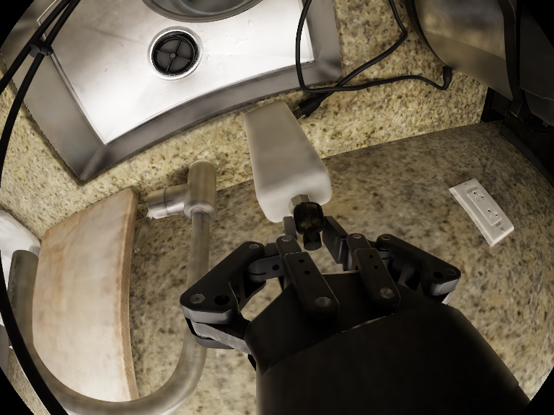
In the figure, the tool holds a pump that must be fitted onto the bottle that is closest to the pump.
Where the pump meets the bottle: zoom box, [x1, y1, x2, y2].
[260, 170, 360, 270]
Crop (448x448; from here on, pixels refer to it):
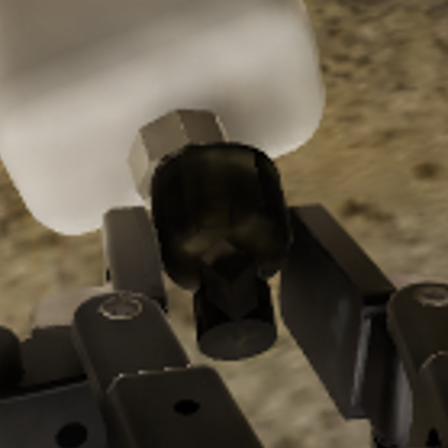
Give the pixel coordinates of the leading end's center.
(214, 186)
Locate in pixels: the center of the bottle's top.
(189, 180)
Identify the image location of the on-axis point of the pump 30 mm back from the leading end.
(237, 340)
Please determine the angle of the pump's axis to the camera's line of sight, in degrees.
56°
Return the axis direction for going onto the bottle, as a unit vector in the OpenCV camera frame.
[-0.18, -0.72, 0.67]
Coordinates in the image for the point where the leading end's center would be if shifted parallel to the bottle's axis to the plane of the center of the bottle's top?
(205, 160)
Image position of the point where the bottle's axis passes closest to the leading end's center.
(198, 206)
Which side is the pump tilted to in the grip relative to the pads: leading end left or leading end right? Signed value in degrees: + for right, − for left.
0
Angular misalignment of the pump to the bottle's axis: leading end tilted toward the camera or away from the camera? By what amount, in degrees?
toward, 4°
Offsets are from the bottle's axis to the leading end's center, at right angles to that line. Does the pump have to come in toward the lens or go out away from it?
out
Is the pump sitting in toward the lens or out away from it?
in
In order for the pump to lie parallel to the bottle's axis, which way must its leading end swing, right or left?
left
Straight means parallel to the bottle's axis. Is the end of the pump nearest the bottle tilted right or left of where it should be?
right
